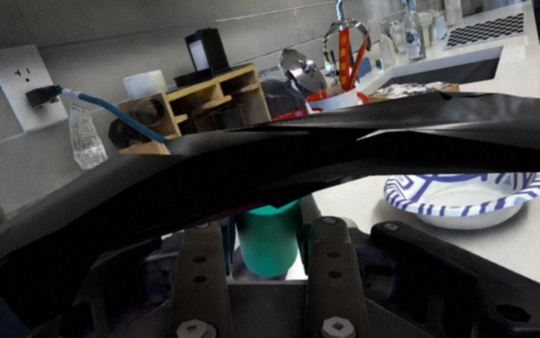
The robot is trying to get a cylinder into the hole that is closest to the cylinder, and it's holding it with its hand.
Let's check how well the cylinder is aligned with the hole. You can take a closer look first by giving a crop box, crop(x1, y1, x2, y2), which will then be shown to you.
crop(190, 180, 330, 320)
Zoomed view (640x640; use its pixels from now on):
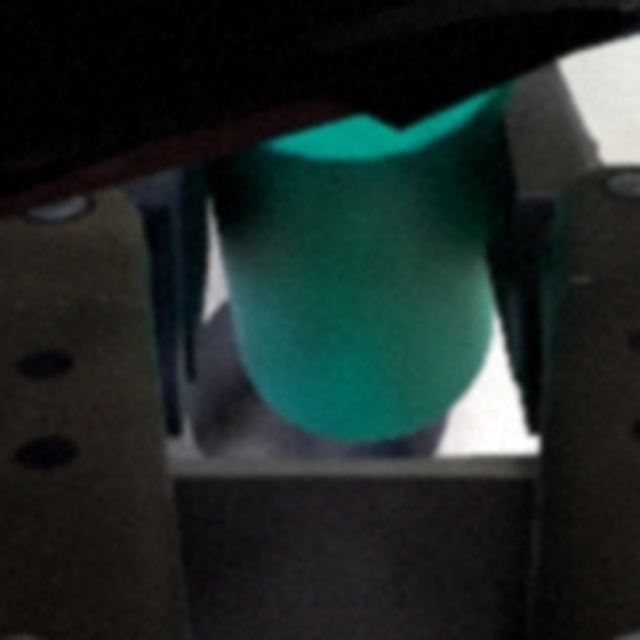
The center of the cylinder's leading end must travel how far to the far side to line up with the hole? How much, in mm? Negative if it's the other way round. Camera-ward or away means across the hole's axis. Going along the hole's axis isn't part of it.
-2.8
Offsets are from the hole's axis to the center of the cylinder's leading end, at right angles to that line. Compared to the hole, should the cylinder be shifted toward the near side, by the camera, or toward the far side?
Toward the near side, 2.8 mm.
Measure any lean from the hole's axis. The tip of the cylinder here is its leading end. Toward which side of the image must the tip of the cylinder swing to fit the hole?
Left
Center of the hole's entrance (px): (318, 386)
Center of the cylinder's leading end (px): (365, 320)
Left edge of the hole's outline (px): (186, 364)
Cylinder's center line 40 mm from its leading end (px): (351, 138)
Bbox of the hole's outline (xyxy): [184, 265, 451, 518]
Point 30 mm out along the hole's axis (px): (333, 274)
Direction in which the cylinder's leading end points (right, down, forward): [0.03, 0.62, 0.78]
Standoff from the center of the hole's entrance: 14.2 mm
